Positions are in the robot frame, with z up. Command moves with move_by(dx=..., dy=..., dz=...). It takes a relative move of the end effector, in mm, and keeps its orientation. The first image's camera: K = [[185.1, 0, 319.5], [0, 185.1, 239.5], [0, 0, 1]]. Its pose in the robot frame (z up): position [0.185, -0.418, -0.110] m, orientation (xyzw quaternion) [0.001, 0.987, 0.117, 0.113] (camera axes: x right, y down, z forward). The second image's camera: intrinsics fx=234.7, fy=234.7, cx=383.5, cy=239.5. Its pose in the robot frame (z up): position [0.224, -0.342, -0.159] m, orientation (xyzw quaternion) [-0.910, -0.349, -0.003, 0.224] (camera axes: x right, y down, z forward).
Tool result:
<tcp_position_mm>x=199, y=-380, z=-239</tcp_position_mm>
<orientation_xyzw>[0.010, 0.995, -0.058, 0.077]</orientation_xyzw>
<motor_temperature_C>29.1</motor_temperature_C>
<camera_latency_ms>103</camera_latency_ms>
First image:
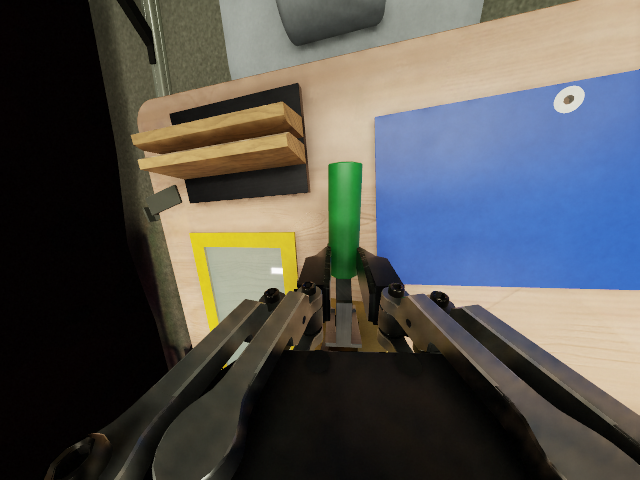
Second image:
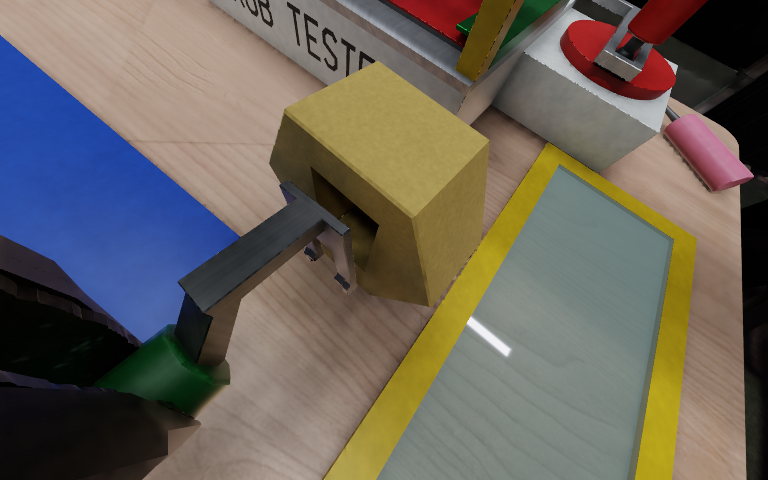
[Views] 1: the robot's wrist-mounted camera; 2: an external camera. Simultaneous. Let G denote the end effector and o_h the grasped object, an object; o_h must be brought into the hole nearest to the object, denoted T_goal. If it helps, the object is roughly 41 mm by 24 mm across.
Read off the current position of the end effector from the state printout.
x=199, y=-380, z=-239
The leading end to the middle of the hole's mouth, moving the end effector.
move_by(dx=0, dy=7, dz=0)
